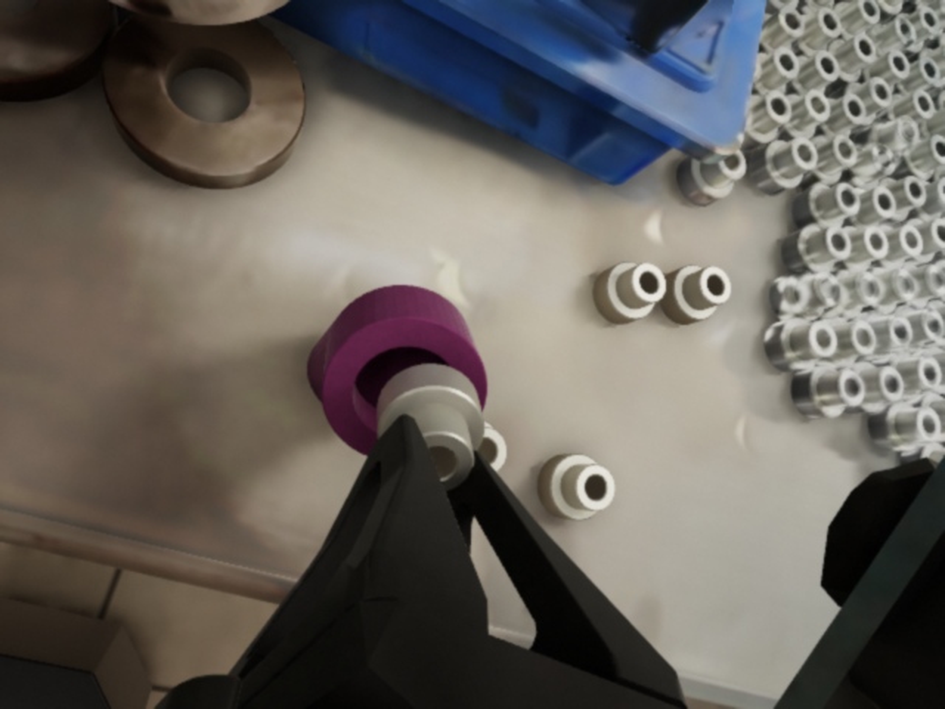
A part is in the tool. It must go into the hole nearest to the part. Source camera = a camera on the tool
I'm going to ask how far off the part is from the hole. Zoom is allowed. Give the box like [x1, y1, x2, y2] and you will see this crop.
[310, 260, 600, 550]
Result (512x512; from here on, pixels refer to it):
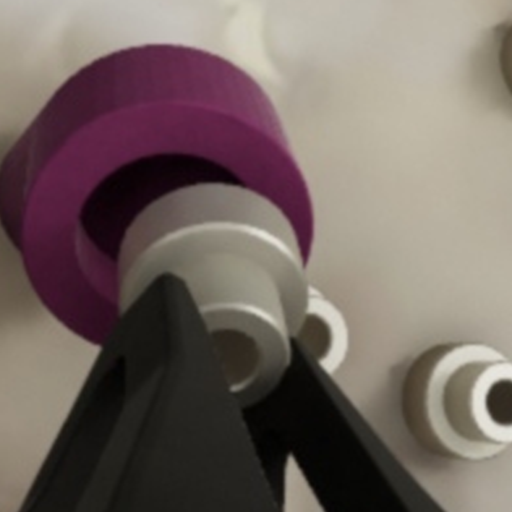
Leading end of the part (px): (209, 261)
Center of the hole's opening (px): (170, 238)
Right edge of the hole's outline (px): (262, 223)
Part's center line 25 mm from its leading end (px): (222, 357)
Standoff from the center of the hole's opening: 11 mm
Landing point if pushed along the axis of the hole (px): (203, 230)
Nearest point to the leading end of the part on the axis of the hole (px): (174, 269)
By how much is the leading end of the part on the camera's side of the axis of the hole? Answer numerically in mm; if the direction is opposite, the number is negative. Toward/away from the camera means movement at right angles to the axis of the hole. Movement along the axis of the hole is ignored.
0
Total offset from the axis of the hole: 6 mm
